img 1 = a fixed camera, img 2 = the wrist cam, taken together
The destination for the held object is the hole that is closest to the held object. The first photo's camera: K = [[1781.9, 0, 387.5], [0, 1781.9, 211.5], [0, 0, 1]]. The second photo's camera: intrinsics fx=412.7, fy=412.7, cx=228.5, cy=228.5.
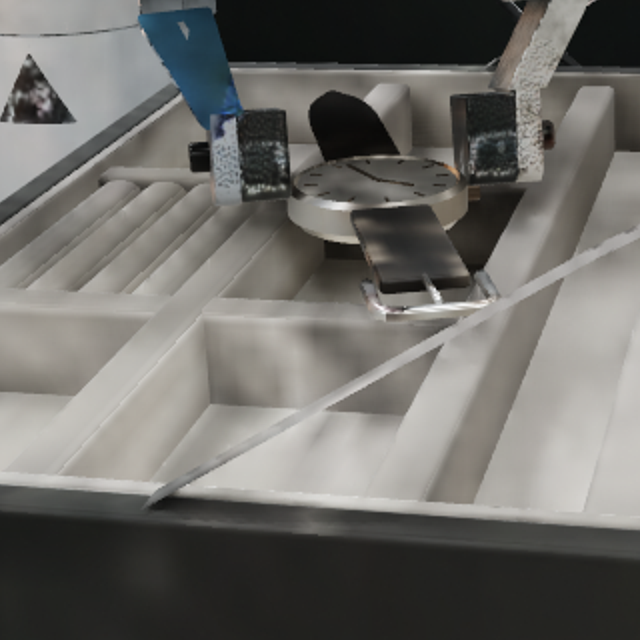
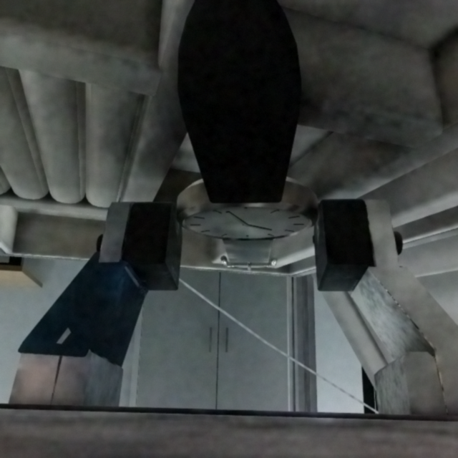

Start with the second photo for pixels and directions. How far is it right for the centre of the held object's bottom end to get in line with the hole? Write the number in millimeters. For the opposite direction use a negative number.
0.4

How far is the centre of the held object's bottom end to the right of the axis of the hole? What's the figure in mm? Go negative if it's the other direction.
-0.4

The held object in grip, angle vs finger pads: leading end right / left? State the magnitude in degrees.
0°

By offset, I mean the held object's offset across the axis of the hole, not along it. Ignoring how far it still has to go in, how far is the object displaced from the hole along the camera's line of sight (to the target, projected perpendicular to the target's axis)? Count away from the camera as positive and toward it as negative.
-3.6 mm

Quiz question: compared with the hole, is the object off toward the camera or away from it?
Toward it

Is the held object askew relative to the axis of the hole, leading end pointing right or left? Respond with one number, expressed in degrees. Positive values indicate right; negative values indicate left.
-1

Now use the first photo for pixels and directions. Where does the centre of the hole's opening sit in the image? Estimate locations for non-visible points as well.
(383, 238)

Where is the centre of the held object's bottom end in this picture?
(378, 218)

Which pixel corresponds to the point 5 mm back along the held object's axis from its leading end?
(377, 193)

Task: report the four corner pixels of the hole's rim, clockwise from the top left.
(319, 182), (526, 188), (462, 307), (216, 296)

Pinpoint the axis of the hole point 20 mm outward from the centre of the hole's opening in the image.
(378, 137)

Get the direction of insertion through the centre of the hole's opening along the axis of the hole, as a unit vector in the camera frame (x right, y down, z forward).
[0.04, 0.95, 0.31]

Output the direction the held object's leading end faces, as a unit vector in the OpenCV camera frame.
[0.03, 0.95, 0.31]

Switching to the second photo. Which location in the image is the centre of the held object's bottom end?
(246, 195)

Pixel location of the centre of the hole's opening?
(248, 189)

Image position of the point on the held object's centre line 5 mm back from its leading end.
(246, 214)

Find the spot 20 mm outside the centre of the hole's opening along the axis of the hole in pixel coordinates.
(247, 264)

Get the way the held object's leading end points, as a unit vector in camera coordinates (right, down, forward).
[0.01, -0.97, 0.25]

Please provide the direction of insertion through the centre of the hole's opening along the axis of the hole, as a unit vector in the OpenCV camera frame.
[0.02, -0.97, 0.25]

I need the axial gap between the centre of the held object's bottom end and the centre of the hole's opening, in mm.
2.9 mm

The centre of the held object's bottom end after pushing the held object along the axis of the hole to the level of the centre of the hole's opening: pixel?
(246, 184)

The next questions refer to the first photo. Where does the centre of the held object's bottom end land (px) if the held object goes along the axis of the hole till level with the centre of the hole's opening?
(378, 232)
